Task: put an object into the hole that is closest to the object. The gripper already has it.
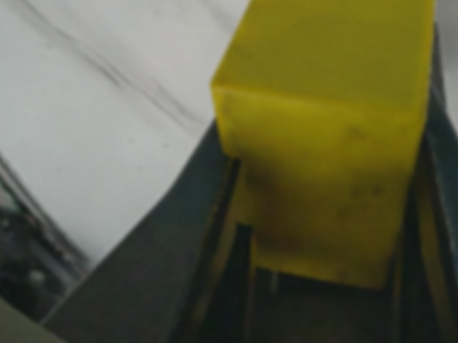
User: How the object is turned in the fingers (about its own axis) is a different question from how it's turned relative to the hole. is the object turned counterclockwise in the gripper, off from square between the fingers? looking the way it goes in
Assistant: no

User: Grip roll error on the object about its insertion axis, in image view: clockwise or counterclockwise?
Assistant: clockwise

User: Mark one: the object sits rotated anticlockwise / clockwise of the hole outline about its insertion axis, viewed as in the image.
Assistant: clockwise

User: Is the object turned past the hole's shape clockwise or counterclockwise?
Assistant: clockwise

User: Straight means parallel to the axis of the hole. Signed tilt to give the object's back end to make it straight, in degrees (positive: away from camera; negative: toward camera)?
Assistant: -7°

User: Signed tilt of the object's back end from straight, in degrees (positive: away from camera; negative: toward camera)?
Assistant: +7°

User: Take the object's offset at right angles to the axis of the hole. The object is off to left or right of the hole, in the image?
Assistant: Left
